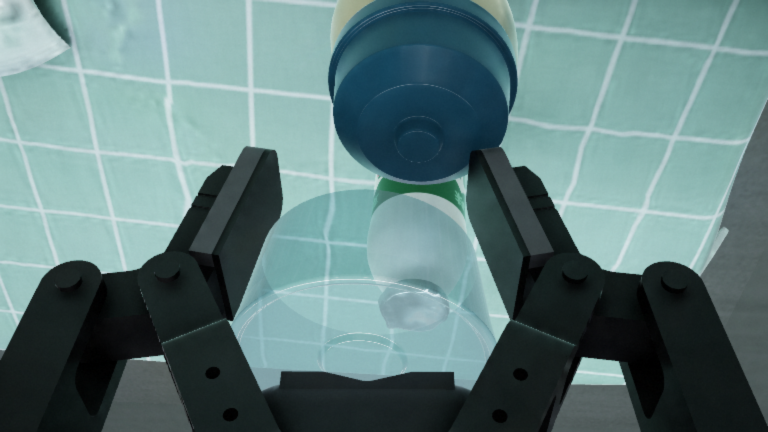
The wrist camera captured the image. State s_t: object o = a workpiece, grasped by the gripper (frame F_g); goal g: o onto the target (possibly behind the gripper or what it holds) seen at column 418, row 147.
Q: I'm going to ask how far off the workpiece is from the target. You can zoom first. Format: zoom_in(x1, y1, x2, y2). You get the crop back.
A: zoom_in(190, 90, 520, 420)
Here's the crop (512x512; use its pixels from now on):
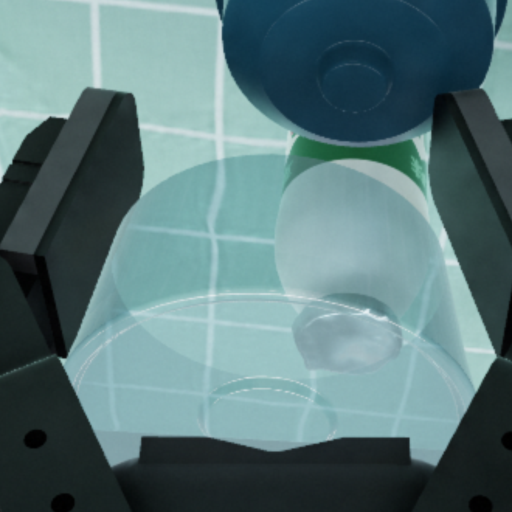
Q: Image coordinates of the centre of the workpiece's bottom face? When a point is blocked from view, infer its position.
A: [278, 277]
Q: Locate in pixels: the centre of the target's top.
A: [355, 88]
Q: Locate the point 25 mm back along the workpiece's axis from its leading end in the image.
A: [267, 422]
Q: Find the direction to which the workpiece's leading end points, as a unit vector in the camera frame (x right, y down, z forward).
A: [0.04, -0.70, 0.72]
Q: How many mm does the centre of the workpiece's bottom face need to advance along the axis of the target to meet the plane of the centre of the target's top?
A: 27.2 mm
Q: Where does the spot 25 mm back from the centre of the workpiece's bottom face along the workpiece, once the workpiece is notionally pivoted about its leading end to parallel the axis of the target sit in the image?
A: [263, 424]
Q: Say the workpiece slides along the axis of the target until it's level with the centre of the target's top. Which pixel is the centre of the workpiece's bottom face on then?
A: [291, 148]
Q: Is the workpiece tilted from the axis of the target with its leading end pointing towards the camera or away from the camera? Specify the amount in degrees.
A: away, 1°
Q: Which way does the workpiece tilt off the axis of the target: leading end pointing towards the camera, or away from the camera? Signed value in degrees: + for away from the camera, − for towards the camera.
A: +1
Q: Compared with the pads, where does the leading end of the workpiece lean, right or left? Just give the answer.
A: right
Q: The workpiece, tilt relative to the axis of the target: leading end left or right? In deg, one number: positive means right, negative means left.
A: -1
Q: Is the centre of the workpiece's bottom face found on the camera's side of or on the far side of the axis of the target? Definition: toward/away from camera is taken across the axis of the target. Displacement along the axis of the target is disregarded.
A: far side
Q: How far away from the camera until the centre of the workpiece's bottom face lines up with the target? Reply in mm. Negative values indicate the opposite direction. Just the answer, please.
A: -13.3
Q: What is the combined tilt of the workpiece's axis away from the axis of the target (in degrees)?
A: 1°
